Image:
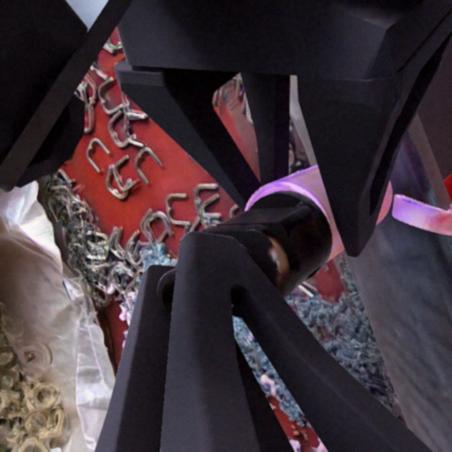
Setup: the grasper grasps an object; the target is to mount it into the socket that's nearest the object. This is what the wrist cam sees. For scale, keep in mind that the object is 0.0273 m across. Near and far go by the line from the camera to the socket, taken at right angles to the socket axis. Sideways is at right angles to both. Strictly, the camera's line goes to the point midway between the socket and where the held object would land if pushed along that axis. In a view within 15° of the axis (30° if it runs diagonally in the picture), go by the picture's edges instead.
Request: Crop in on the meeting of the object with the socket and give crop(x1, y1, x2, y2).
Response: crop(180, 120, 380, 320)
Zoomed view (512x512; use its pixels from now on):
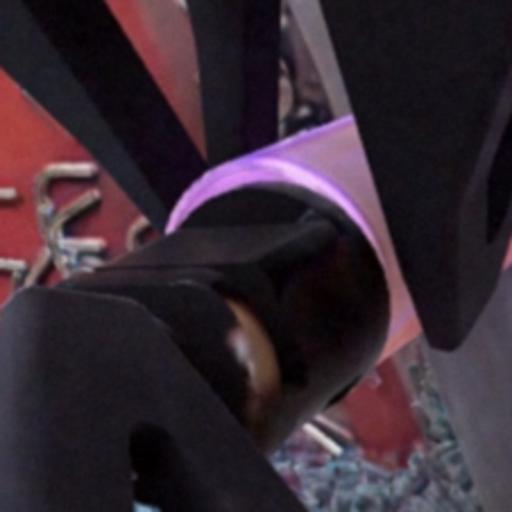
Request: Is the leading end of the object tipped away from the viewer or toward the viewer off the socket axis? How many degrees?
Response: 1 deg away
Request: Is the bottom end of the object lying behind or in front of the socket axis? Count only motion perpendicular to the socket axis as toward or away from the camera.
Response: in front
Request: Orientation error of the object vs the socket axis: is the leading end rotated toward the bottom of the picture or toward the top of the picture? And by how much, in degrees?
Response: 1 deg up
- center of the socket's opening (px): [265, 286]
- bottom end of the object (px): [283, 293]
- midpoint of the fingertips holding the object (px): [19, 340]
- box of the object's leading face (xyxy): [183, 178, 393, 403]
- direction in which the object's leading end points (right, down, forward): [0.56, -0.27, 0.79]
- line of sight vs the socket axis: 34 deg
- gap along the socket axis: 3.7 mm
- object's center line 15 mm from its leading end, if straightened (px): [217, 330]
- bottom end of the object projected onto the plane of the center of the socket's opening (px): [298, 284]
